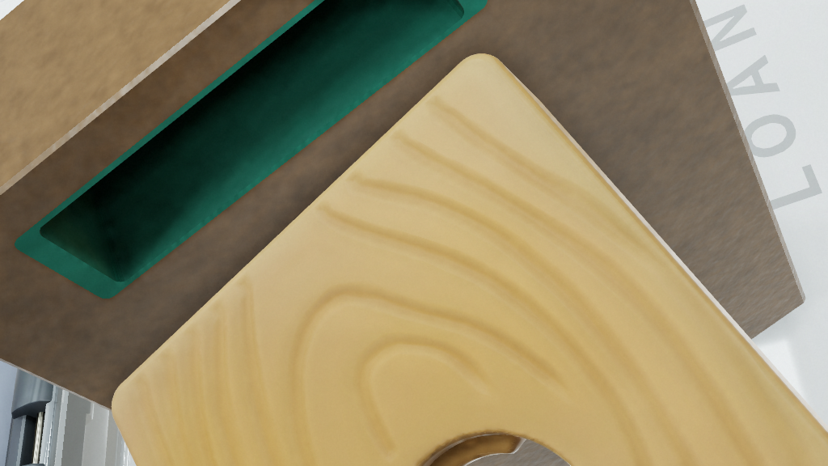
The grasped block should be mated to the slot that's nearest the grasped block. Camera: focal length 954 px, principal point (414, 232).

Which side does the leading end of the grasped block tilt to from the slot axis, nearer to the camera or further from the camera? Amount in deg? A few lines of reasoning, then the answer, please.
Leading end at (312, 242)
10 mm back along its center line: (379, 343)
If it were straight, that would be at (359, 336)
The difference has a component of 18.6 px further from the camera
At about 8.29 px/mm, that's 18.6 / 8.29 = 2.2 mm
Its tail end leans asin(2.2 / 10) = 13° that way, so its leading end points nearer to the camera
Final answer: 13° nearer

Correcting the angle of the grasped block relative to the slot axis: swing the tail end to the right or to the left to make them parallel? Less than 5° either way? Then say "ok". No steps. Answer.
Left

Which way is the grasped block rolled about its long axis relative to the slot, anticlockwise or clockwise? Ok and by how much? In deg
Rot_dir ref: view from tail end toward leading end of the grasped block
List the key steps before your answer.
Across its leading end, its midline runs from (142, 401) to (502, 63)
Matched to the slot, that would run from (121, 398) to (513, 77)
So it's rolled about 7° anticlockwise
Final answer: 7° anticlockwise

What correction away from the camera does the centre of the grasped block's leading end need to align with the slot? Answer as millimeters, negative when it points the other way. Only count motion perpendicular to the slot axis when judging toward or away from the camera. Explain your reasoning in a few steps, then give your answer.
Leading end at (312, 242), slot at (255, 121)
Gap along the axis ≈ 16.0 mm
Pushed straight in, it lands at (252, 121)
Its miss has a component of 1.0 px nearer to the camera
Scale that way ≈ 8.97 px/mm
Offset = 1.0 / 8.97 = 0.1 mm
Final answer: 0.1
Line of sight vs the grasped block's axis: 61°
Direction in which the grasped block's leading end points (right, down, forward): [-0.53, -0.72, 0.44]
